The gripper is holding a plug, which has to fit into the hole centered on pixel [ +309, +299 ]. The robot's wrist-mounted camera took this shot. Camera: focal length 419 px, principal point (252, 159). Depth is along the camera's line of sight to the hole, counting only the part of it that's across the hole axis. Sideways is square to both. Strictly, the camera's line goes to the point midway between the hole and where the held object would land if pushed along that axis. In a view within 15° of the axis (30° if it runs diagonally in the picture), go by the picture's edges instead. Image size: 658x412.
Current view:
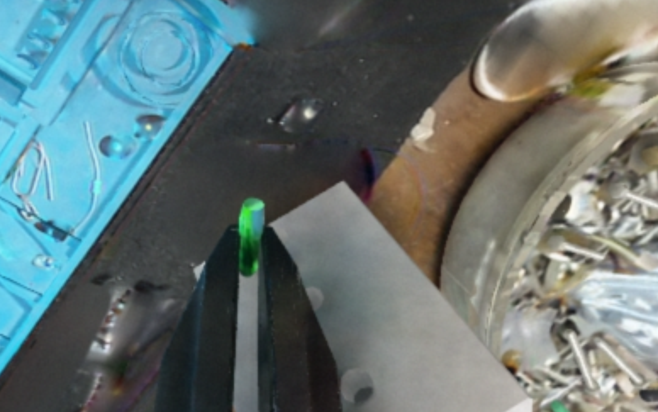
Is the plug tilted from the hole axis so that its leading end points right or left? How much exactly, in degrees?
left, 30°
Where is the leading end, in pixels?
(246, 271)
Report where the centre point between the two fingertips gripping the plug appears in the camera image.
(249, 228)
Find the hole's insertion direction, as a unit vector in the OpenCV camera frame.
[0.39, 0.68, 0.62]
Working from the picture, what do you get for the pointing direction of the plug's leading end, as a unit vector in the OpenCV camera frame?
[-0.10, 0.85, 0.52]
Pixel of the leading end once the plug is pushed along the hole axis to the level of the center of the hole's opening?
(275, 309)
